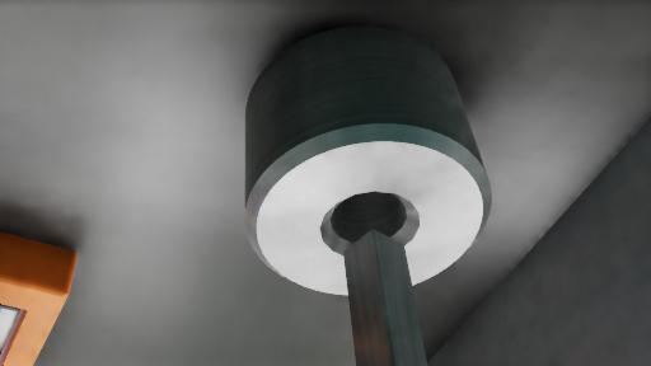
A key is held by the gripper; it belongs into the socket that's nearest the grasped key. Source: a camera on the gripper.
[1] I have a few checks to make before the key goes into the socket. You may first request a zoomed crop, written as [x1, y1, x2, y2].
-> [230, 116, 480, 366]
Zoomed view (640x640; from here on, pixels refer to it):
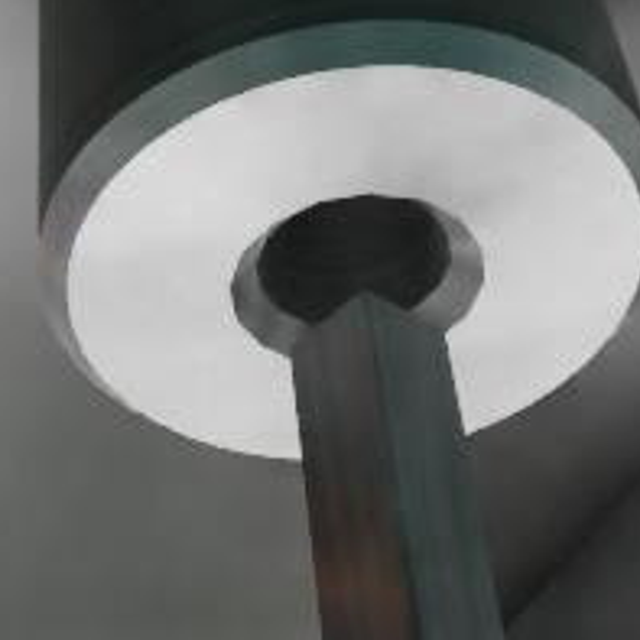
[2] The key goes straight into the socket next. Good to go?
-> Yes. It's lined up and straight, so slide it straight in.
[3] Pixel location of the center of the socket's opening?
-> (357, 284)
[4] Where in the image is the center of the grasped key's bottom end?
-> (366, 337)
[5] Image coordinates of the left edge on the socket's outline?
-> (239, 303)
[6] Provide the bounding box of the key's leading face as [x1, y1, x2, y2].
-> [282, 282, 450, 388]
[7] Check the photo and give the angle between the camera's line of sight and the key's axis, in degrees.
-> 51.1 degrees
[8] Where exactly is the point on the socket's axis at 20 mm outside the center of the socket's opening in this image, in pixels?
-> (397, 526)
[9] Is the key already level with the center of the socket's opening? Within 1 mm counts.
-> no
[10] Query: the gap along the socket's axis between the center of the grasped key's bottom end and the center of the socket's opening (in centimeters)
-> 0.50 cm
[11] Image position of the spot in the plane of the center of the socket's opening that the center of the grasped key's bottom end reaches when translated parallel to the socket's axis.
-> (357, 282)
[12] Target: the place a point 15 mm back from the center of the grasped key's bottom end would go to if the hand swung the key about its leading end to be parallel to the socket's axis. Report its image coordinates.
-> (396, 524)
